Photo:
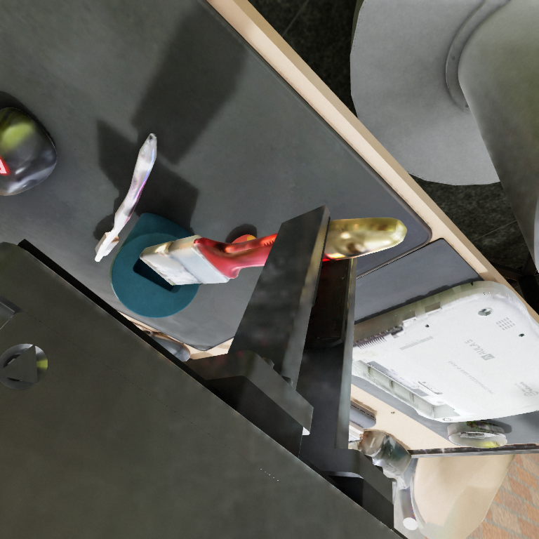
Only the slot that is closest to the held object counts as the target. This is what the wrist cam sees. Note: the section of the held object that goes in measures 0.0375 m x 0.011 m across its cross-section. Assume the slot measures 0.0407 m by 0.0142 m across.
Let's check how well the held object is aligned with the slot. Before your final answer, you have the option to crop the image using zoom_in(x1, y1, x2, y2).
zoom_in(80, 180, 260, 360)
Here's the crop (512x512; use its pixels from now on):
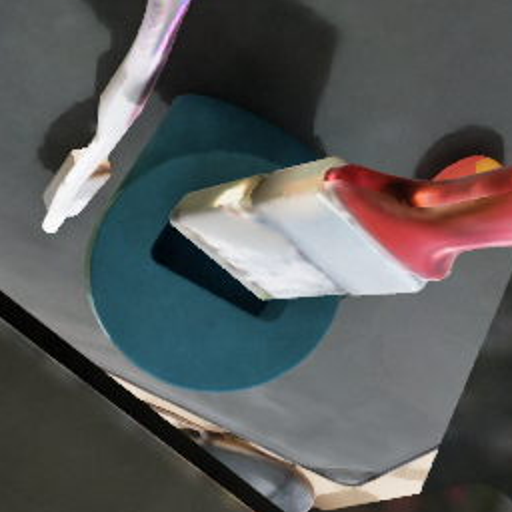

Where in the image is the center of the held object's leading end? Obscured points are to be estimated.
(223,248)

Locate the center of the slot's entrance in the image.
(224,271)

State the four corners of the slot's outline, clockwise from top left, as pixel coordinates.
(172,213), (298,285), (273,327), (145,256)

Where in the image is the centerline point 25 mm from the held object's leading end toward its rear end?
(269,241)

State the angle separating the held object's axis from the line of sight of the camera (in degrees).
27

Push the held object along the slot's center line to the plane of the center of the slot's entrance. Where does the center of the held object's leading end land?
(219,248)

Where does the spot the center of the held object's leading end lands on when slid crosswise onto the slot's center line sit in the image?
(228,271)

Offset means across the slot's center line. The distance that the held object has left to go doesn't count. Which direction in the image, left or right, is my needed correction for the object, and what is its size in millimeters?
Right, 1.4 mm

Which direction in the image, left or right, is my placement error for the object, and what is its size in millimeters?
Left, 1.4 mm

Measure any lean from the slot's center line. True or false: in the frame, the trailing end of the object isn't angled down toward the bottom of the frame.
True

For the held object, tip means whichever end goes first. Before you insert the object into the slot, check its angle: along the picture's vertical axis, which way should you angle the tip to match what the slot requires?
Up

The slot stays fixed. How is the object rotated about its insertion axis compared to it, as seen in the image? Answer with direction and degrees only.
clockwise 8 degrees

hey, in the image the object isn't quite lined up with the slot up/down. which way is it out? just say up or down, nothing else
up

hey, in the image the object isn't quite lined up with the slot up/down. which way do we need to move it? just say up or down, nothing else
down
